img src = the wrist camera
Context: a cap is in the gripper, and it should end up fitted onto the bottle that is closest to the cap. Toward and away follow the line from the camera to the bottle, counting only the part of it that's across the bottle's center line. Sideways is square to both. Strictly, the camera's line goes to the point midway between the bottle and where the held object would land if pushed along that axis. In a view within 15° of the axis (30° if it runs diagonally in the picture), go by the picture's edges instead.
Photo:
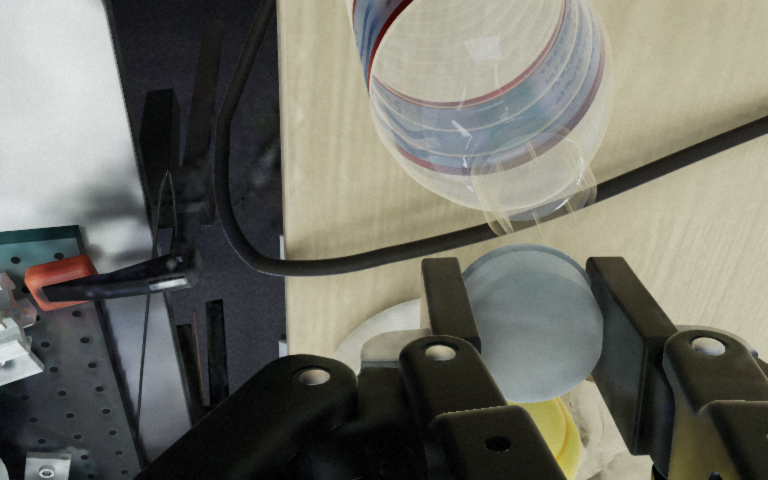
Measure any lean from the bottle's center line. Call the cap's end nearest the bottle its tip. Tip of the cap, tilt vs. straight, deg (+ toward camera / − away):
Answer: -21°
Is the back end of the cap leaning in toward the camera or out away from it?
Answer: toward
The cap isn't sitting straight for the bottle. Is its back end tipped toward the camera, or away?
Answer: Toward
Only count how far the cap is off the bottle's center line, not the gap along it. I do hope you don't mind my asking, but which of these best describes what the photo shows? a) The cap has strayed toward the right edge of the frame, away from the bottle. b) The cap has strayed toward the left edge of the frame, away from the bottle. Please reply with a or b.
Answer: b
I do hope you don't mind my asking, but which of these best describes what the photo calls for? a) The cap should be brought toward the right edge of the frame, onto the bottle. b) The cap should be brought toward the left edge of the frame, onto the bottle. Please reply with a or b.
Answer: a
